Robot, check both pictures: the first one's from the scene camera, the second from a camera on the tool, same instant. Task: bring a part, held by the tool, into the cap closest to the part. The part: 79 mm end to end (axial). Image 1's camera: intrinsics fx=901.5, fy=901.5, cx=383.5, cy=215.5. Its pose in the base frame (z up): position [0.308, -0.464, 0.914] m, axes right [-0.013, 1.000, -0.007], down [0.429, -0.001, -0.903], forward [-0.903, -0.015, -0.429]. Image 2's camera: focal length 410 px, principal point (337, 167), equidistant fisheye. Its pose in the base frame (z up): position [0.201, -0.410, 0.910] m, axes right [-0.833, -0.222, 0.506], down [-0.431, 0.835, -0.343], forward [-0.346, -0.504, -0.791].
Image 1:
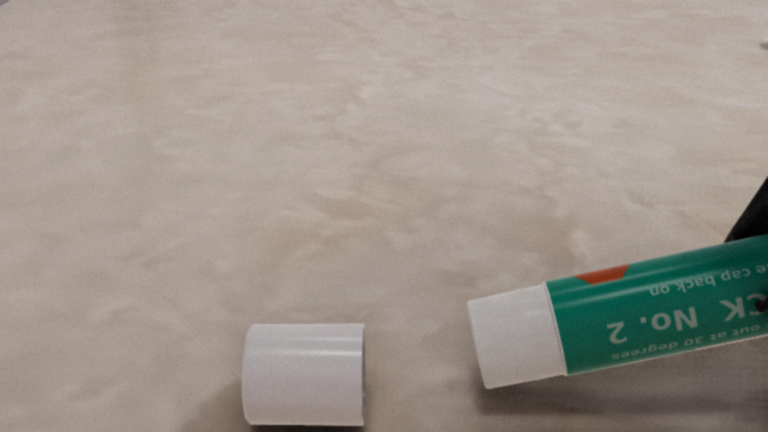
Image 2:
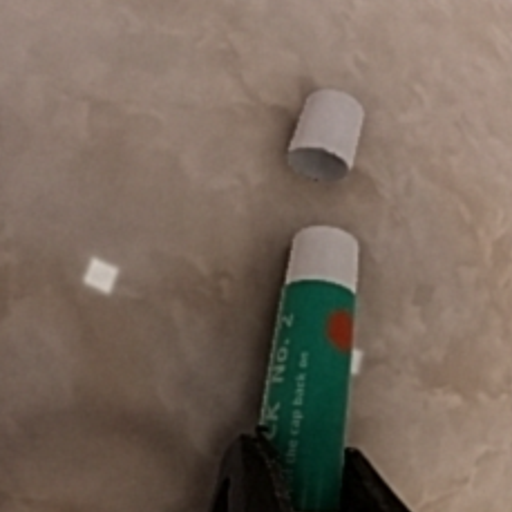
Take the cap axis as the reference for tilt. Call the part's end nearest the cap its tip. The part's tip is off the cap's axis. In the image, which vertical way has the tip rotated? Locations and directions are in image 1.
Down
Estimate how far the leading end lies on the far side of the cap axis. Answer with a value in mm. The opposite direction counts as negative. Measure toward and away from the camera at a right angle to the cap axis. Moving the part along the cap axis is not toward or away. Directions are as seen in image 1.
6.1
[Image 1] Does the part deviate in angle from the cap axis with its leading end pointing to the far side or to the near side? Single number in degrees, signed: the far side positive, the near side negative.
8
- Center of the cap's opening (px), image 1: (363, 374)
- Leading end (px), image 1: (476, 345)
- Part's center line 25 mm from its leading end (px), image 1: (601, 319)
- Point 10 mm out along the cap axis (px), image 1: (415, 374)
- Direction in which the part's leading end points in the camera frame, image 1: [-0.97, 0.22, 0.11]
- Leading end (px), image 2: (326, 243)
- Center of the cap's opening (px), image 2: (318, 165)
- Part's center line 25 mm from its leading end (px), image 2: (315, 328)
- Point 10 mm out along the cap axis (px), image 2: (309, 194)
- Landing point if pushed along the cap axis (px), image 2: (343, 175)
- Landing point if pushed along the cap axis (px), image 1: (364, 344)
